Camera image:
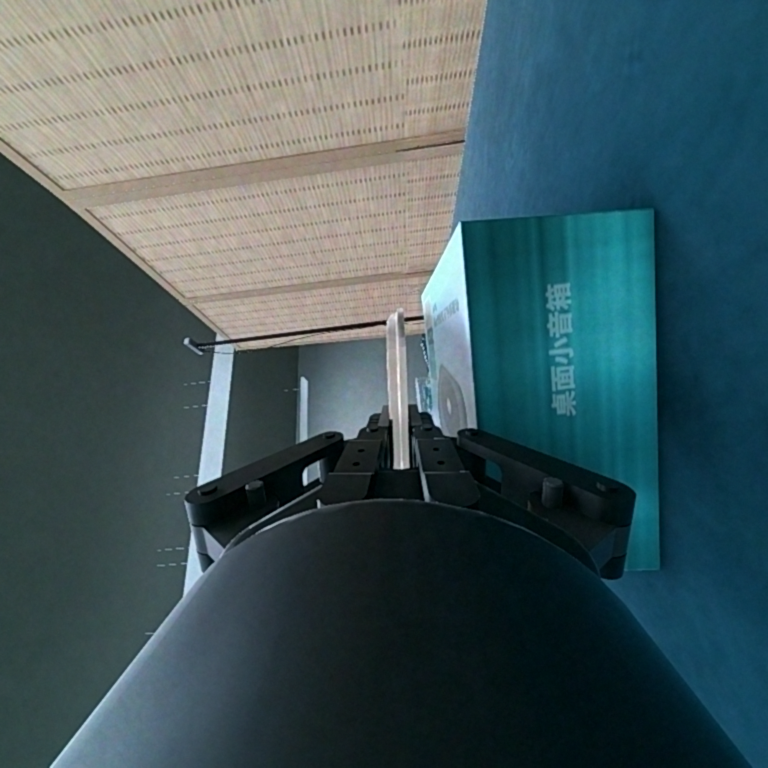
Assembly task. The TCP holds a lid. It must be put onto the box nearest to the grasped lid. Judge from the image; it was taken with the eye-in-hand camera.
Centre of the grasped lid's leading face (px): (404, 391)
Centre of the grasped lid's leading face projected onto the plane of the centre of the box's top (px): (441, 387)
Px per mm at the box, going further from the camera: 0.2
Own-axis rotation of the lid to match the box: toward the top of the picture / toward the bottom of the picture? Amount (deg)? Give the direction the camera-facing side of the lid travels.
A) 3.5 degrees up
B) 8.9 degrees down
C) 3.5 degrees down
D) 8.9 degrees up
D
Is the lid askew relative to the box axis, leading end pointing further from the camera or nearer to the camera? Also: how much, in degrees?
Nearer, 0.8 degrees
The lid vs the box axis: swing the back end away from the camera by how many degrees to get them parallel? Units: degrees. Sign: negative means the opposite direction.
-0.8
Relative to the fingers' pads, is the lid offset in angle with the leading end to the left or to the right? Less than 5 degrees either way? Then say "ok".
Right
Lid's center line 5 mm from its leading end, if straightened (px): (398, 392)
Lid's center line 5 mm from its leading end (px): (398, 391)
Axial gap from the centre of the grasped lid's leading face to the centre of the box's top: 29 mm
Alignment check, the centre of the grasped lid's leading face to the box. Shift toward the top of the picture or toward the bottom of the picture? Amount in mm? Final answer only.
0 mm
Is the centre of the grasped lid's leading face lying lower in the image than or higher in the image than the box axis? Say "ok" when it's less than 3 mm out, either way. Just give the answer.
ok
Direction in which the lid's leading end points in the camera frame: [1.00, -0.04, -0.06]
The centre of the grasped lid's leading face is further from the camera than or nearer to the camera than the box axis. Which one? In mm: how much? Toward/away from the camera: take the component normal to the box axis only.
Can't tell exactly from this view: probably between 3 mm further and 22 mm further. A closer look or another angle would help.
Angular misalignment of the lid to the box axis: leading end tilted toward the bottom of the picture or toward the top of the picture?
Down
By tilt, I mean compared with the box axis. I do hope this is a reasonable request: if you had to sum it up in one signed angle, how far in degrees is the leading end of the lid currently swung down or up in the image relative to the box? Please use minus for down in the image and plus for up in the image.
-4.2°
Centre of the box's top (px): (443, 387)
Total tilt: 4.3 degrees
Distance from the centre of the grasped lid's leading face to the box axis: 13 mm
